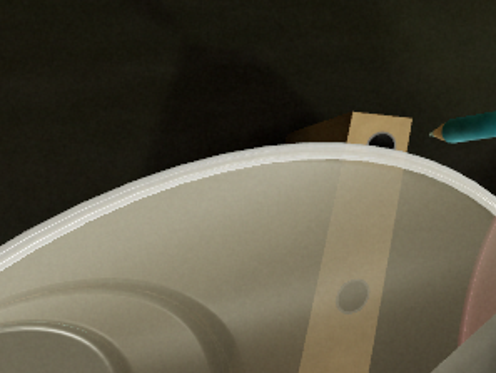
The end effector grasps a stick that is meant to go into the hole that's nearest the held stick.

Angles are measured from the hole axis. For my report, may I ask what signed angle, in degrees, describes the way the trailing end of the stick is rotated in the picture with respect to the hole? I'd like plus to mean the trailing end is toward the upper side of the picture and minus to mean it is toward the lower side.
-3°

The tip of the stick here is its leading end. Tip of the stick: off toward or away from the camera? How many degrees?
Away, 4°

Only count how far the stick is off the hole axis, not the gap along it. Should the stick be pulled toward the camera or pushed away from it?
pulled

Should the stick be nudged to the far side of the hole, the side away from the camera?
No

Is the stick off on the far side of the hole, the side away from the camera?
Yes
